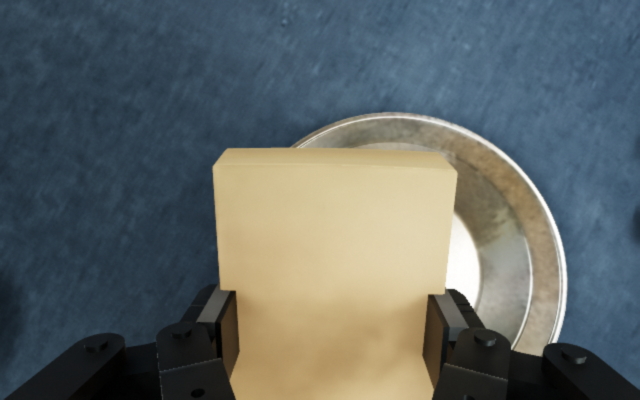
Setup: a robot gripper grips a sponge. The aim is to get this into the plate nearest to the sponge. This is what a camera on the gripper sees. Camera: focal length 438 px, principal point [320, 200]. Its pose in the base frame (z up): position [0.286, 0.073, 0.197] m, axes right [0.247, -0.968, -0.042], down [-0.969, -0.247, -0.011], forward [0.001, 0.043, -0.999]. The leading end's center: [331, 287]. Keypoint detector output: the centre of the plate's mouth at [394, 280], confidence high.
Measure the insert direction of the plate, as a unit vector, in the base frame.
[0.00, 0.00, -1.00]
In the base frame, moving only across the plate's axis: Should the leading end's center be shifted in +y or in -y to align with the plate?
-y
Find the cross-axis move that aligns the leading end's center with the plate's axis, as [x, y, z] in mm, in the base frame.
[5.4, -24.6, 0.0]
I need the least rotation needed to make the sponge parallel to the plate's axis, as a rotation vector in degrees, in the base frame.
[-5, 18, 0]
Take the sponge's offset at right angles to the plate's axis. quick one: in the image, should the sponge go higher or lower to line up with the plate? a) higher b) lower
b
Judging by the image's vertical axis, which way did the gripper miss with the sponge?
Up
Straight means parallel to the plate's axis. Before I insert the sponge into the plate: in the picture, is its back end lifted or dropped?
Dropped
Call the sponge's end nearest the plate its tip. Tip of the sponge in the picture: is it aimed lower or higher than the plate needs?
higher
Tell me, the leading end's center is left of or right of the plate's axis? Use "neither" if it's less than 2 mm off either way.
Left
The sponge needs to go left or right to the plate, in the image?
Right
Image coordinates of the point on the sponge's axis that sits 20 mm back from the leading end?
[331, 319]
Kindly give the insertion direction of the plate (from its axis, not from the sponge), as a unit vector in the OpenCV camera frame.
[0.04, 0.01, 1.00]
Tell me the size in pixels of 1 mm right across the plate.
2.5
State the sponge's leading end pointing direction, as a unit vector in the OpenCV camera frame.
[0.03, -0.31, 0.95]
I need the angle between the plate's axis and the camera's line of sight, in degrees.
12 degrees
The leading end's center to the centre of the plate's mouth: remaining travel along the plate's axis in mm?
Unclear when looking along the axis: probably 19 to 38 mm. A look from the side would help.
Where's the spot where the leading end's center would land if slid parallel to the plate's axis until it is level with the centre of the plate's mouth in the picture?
[332, 277]
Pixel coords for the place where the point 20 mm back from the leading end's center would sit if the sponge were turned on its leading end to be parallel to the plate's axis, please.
[330, 299]
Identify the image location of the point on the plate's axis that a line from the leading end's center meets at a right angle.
[401, 290]
